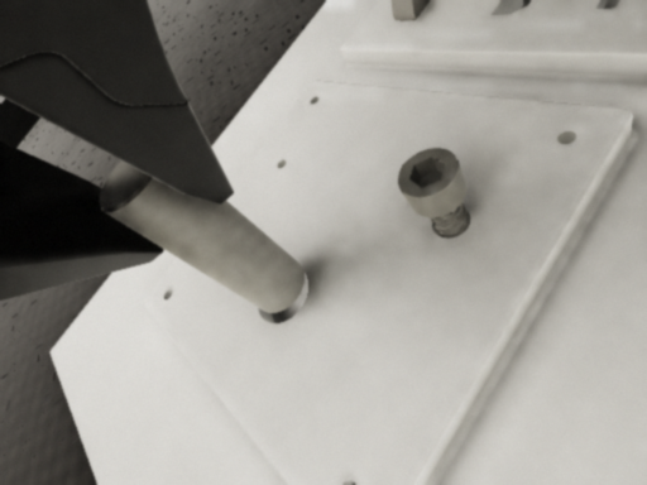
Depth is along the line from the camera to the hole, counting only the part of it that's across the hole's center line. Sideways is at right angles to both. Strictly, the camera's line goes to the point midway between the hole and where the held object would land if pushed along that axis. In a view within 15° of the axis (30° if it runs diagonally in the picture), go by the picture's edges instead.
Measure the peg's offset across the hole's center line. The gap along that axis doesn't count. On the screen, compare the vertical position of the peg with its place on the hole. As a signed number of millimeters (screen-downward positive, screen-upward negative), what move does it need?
+1 mm

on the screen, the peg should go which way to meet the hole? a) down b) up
a

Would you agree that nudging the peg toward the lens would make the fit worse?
Yes

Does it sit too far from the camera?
No.
